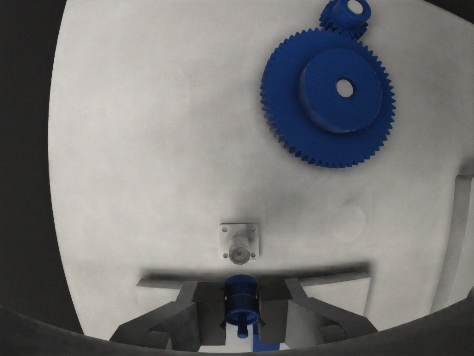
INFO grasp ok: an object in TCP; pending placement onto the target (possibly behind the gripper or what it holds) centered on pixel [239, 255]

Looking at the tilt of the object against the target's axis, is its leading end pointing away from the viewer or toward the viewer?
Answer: toward

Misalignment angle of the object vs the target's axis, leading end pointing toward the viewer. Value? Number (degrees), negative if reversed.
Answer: 24.4

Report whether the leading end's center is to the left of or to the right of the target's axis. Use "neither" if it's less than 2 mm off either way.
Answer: neither

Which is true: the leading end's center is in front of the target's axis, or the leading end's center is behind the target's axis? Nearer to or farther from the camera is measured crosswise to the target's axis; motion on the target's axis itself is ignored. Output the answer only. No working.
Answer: behind

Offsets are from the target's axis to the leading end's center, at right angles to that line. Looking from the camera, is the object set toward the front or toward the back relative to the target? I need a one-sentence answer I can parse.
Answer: It is set toward the back.

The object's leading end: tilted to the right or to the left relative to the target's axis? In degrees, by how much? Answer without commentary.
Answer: 0.6° left
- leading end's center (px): (240, 284)
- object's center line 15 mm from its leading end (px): (242, 319)
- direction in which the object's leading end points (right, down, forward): [-0.02, -0.49, 0.87]
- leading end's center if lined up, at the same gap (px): (239, 263)
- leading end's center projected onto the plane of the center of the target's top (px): (240, 275)
